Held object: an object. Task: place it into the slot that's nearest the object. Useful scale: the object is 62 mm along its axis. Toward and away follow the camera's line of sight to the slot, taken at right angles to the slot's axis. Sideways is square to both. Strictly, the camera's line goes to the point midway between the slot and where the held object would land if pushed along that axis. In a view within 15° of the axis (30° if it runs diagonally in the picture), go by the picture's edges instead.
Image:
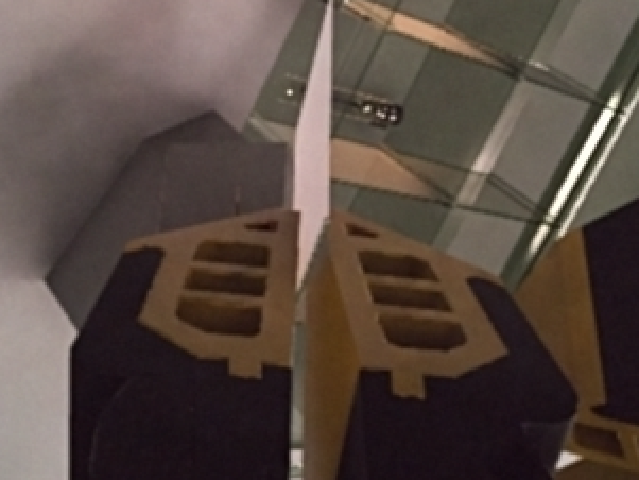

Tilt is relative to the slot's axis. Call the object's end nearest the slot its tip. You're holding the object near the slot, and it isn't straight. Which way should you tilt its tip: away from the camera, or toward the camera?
toward
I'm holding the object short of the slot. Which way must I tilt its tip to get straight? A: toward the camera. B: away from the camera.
A
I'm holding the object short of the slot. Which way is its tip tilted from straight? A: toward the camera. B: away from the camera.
B
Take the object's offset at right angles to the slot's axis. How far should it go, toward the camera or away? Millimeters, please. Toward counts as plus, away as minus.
-8 mm
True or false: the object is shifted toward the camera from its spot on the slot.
True
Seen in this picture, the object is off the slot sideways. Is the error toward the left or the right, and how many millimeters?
Toward the right, 15 mm
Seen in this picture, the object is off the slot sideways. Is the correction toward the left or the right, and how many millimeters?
Toward the left, 15 mm
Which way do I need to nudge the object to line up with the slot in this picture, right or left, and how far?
Left, 15 mm
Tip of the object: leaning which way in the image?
Left
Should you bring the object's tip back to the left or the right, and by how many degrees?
The right, 10°
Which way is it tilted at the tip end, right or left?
left
